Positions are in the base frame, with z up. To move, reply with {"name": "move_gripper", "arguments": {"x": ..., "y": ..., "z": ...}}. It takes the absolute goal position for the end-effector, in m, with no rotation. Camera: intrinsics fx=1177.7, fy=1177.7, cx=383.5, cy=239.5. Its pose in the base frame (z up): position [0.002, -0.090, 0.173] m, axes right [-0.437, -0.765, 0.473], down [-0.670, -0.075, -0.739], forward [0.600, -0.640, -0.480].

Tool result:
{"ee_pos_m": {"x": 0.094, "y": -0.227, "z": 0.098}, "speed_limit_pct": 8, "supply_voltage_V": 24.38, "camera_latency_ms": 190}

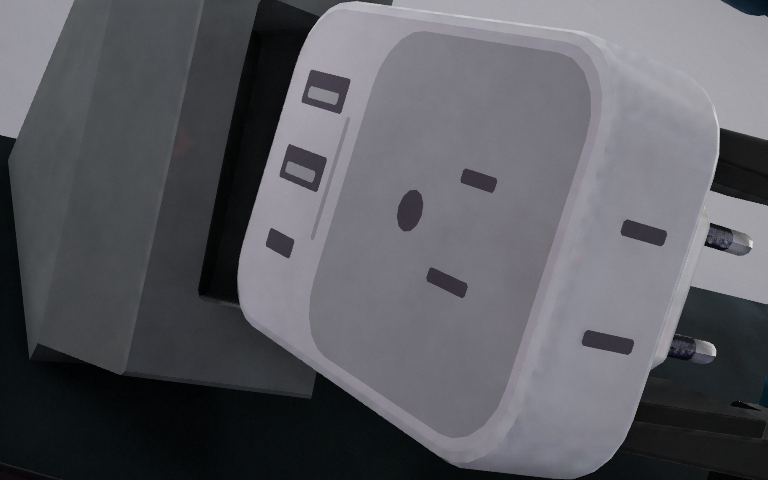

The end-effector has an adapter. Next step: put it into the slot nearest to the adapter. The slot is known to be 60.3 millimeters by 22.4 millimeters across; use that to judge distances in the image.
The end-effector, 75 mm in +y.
{"name": "move_gripper", "arguments": {"x": 0.094, "y": -0.152, "z": 0.098}}
